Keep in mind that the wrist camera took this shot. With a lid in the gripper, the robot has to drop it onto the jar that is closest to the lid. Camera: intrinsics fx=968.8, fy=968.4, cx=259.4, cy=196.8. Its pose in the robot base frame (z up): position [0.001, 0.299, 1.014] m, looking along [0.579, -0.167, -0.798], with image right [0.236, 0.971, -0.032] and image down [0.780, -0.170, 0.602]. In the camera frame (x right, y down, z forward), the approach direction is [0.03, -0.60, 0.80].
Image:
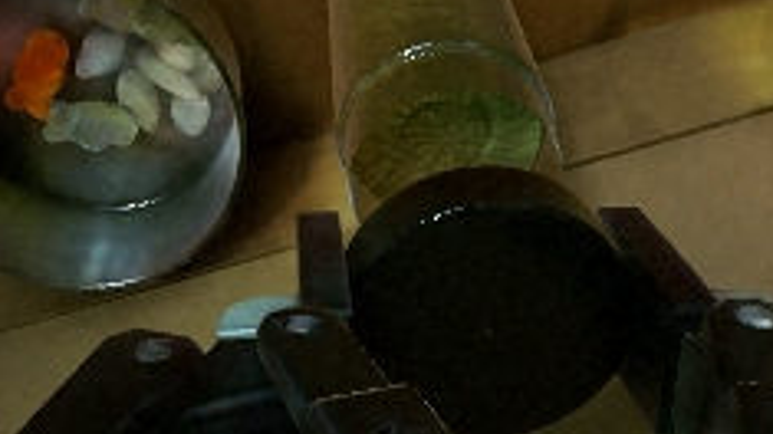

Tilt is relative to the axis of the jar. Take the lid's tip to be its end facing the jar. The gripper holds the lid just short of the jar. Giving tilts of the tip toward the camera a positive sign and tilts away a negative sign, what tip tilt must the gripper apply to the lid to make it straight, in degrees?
+8.6°

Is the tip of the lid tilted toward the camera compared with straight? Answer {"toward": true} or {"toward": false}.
{"toward": false}

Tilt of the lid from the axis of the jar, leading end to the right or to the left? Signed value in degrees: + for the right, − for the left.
-3.1

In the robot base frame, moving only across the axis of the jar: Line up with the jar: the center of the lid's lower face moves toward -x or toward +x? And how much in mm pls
+x, 0.2 mm

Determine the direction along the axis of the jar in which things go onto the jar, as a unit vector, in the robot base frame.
[0.00, 0.00, -1.00]

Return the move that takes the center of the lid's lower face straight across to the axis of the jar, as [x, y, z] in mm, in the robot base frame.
[0.2, 0.3, 0.0]

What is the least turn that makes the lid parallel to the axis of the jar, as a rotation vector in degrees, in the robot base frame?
[3, 9, 0]

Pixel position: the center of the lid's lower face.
[474, 287]

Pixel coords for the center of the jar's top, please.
[445, 143]

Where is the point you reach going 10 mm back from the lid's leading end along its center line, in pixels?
[485, 323]

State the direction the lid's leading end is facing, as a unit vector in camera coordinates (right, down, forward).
[0.02, -0.47, 0.88]

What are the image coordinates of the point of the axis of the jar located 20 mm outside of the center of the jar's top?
[458, 204]

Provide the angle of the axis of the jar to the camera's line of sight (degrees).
34.8°

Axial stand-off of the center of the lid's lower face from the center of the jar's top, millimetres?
42.5 mm

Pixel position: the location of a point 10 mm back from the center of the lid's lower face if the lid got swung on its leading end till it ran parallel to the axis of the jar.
[483, 331]

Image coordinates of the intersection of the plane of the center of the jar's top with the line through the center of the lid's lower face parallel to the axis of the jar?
[443, 143]

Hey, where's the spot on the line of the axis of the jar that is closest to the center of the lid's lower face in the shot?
[476, 288]
